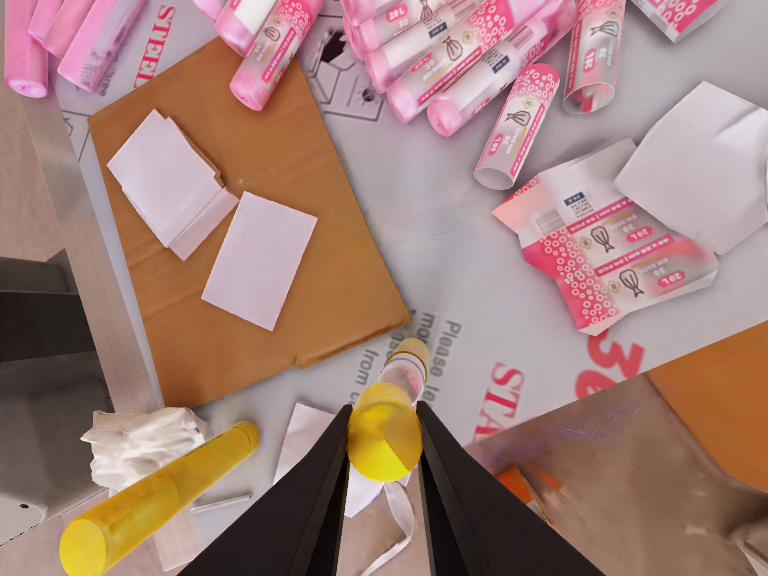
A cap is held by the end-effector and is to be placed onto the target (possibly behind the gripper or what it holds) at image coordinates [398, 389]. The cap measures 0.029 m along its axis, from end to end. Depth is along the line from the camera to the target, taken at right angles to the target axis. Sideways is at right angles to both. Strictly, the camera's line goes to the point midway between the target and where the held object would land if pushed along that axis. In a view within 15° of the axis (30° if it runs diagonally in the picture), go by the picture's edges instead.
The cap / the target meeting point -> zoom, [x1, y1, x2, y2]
[320, 360, 440, 480]
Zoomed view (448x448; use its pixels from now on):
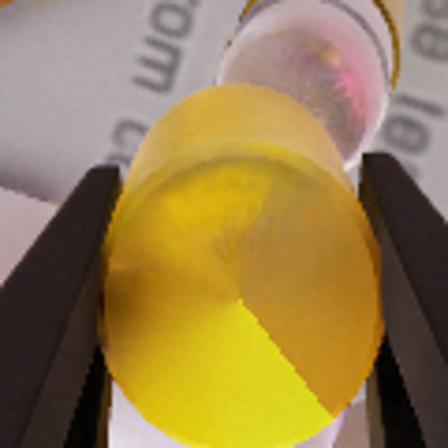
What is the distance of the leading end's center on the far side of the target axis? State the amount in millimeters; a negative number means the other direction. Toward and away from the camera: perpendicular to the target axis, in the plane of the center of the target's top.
11
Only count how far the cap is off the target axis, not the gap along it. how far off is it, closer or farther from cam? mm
farther, 11 mm
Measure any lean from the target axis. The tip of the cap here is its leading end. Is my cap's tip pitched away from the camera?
Yes.
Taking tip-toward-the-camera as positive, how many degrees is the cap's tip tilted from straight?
-9 degrees
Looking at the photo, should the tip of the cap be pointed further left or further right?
It should be pointed further right.
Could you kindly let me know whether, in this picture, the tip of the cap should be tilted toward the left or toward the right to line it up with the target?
The tip should be tilted toward the right.
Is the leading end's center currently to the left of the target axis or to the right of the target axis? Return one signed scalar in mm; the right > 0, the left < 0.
-1
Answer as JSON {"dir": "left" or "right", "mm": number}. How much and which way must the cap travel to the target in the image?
{"dir": "right", "mm": 1}
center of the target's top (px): (291, 108)
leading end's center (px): (237, 199)
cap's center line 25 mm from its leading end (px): (240, 282)
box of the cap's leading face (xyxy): [125, 83, 347, 319]
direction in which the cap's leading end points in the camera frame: [-0.01, 0.16, 0.99]
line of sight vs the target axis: 18 degrees
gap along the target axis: 5 mm
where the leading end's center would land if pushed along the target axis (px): (244, 183)
